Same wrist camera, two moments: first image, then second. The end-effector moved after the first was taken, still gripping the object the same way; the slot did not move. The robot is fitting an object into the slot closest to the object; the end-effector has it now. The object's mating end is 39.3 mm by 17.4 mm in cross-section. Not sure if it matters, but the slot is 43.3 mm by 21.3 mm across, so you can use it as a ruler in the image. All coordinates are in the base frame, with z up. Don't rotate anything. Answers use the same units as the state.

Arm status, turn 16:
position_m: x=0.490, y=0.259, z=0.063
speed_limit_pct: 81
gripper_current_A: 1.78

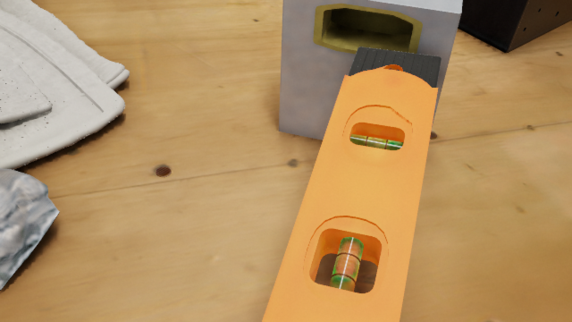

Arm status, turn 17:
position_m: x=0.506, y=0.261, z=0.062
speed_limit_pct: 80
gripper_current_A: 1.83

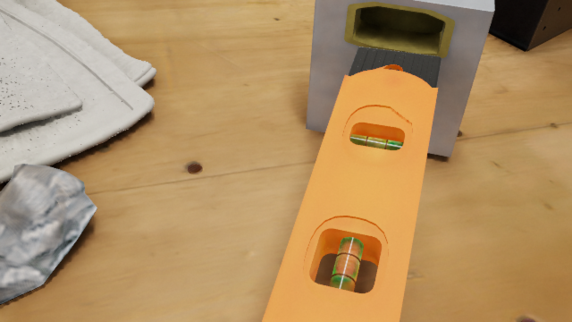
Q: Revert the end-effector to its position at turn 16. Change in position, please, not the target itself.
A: x=-0.016, y=-0.002, z=0.001
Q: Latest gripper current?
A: 1.83 A
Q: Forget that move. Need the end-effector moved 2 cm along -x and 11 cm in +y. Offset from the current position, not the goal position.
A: x=-0.020, y=0.110, z=0.000
